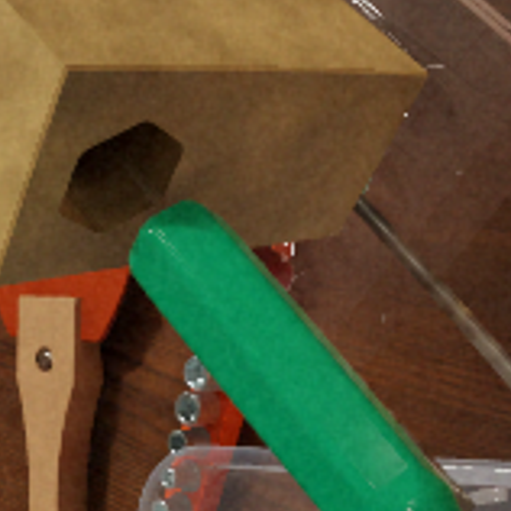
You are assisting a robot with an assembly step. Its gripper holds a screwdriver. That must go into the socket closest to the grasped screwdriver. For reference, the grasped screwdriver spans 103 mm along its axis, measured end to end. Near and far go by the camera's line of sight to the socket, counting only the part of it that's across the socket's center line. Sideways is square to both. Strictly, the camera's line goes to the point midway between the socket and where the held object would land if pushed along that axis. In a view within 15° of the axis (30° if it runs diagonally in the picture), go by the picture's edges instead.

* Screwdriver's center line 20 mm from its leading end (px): (271, 360)

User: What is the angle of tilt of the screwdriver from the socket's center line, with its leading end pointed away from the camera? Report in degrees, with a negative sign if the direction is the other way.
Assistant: -1
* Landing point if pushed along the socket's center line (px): (128, 186)
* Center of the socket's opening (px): (122, 179)

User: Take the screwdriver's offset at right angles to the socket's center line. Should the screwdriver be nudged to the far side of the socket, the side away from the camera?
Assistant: No
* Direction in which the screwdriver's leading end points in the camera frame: [-0.56, -0.71, 0.44]
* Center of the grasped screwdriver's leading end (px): (164, 229)
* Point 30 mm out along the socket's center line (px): (281, 369)
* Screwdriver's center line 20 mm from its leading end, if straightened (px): (271, 358)
